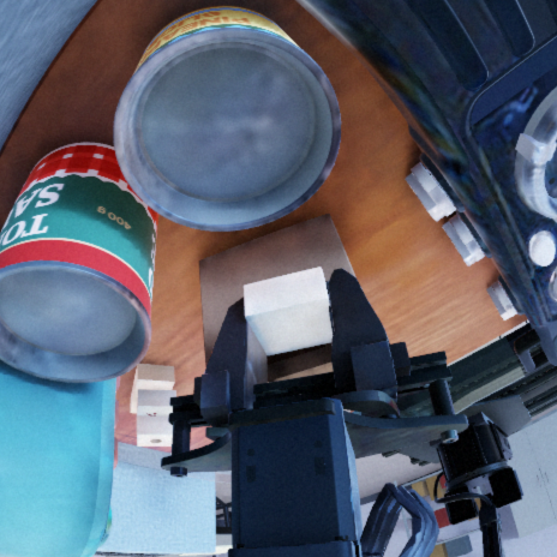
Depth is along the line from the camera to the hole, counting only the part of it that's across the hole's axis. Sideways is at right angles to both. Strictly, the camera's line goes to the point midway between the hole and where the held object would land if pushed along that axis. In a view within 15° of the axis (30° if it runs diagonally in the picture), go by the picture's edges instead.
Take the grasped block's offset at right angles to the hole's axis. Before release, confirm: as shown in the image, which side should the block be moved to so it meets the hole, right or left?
Left
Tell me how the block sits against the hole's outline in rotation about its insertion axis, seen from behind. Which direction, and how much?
Clockwise, 4.7 degrees
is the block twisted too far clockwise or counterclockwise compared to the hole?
clockwise
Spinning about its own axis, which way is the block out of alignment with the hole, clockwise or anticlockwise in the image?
It's out clockwise.
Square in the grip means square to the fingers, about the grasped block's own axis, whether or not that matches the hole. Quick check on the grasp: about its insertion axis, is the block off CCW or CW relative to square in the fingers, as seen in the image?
CCW
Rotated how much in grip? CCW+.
+1.9°
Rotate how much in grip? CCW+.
-1.9°
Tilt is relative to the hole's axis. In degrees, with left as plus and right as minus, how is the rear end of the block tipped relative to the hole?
-3.2°
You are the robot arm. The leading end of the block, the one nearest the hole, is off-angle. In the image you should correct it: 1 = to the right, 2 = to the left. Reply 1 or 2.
1
